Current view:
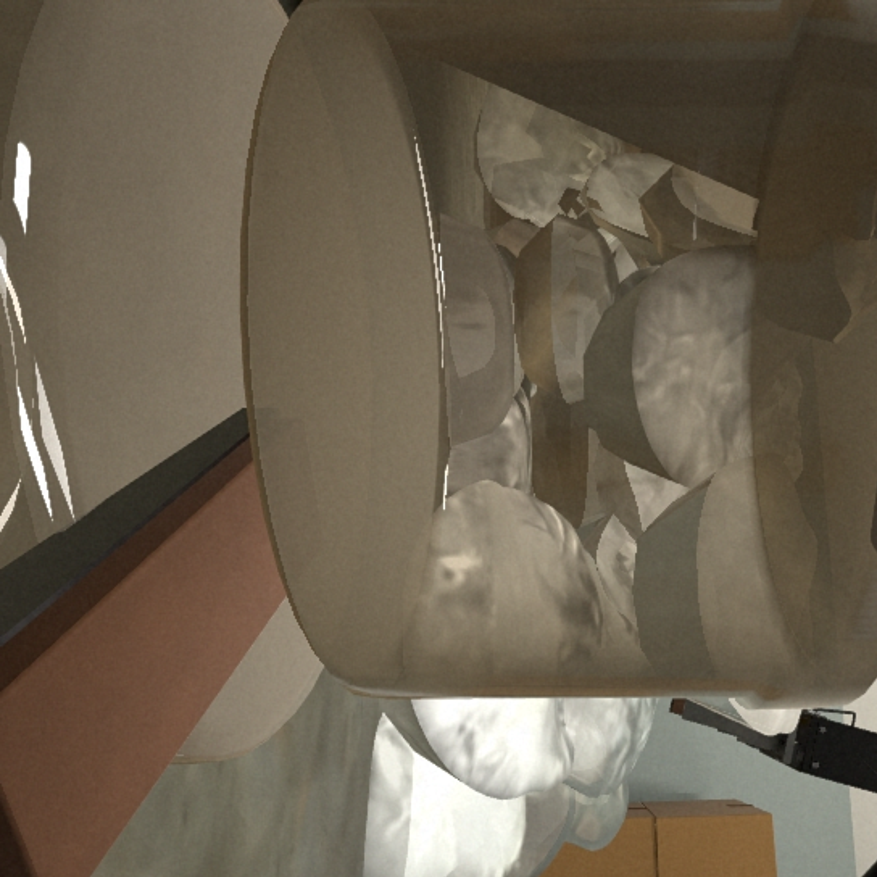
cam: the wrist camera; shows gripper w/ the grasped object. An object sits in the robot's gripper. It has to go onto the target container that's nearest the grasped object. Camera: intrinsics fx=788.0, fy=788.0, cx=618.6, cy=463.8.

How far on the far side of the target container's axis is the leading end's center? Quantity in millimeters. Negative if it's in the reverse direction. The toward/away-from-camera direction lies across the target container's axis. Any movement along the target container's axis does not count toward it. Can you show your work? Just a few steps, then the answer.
Leading end at (378, 361), target container at (280, 362)
Gap along the axis ≈ 9.9 mm
Pushed straight on, it lands at (306, 361)
Its miss has a component of 26.2 px to the far side
Scale that way ≈ 2.63 px/mm
Offset = 26.2 / 2.63 = 10.0 mm
Final answer: 10.0

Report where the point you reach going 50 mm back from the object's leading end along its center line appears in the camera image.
(735, 359)

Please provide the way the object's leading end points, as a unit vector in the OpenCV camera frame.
[-1.00, 0.01, -0.03]

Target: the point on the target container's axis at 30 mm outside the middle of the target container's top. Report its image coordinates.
(519, 362)

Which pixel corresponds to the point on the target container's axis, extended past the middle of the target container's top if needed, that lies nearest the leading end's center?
(359, 362)

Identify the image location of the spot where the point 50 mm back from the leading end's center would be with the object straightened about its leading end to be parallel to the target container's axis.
(733, 361)
